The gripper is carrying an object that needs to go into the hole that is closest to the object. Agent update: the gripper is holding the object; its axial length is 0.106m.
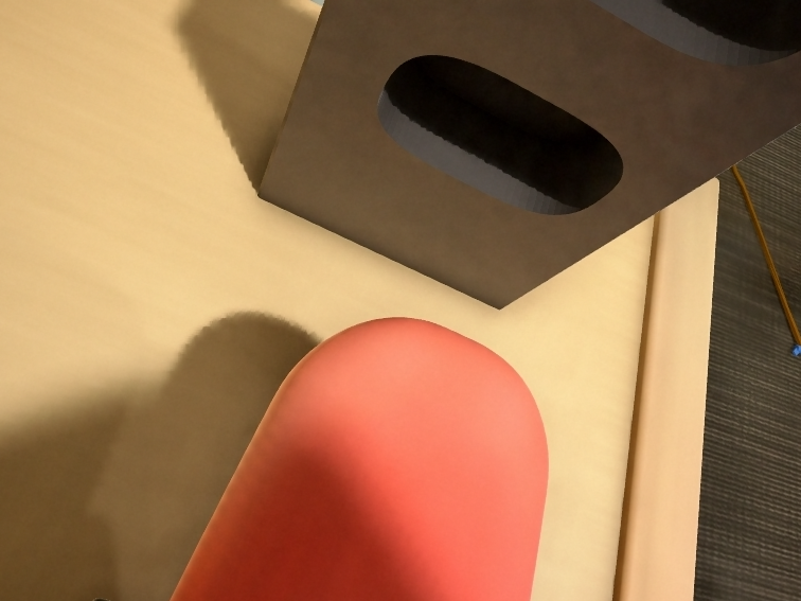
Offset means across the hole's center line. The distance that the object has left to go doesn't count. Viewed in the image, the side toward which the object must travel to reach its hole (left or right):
Left

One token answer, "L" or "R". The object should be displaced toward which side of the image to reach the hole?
L

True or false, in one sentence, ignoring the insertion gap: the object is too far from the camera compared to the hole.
False, it is not too far from the camera.
